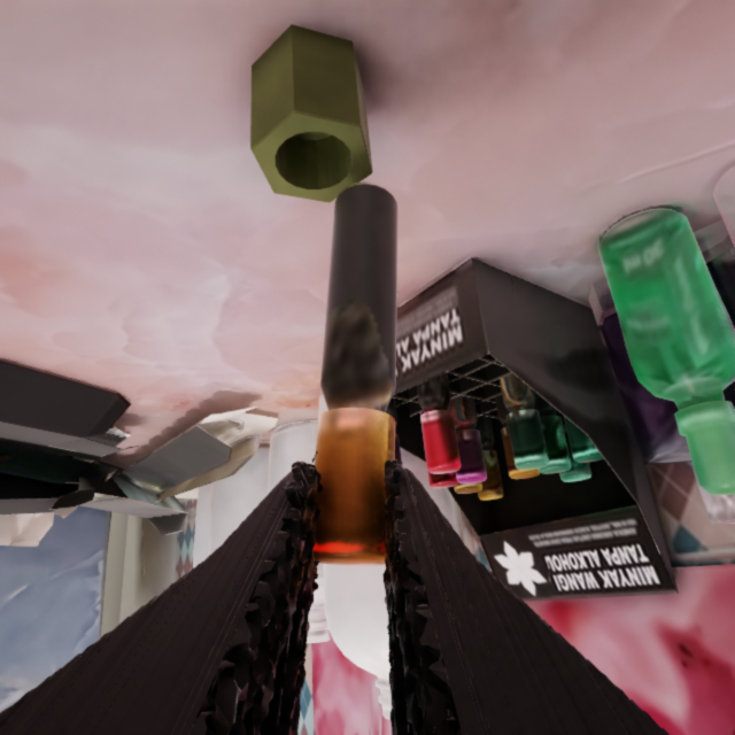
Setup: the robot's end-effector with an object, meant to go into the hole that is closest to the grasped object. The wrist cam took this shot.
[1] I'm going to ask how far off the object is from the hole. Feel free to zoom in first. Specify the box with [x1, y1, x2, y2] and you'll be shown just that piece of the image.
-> [180, 30, 540, 390]
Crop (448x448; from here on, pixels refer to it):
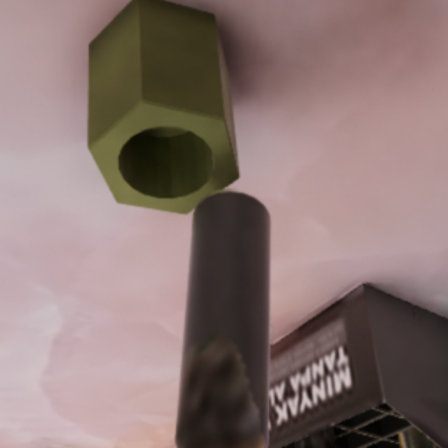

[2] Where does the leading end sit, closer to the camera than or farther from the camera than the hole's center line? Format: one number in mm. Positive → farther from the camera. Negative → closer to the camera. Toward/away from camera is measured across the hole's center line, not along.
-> 2

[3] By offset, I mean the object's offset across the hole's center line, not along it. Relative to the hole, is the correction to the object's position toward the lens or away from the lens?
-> Toward the lens

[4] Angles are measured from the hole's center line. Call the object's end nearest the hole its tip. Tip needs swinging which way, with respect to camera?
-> Toward the camera.

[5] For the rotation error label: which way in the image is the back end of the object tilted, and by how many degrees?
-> Left, 7°

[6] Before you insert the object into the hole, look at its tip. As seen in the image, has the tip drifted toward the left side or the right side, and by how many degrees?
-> The right side, 7 degrees
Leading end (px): (232, 215)
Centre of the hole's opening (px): (166, 164)
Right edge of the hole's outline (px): (215, 161)
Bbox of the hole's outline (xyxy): [118, 126, 215, 198]
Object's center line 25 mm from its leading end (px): (226, 317)
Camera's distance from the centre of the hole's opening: 14.9 cm
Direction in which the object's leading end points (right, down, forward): [0.04, -0.91, 0.42]
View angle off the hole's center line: 46°
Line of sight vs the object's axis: 48°
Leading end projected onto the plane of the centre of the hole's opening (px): (227, 168)
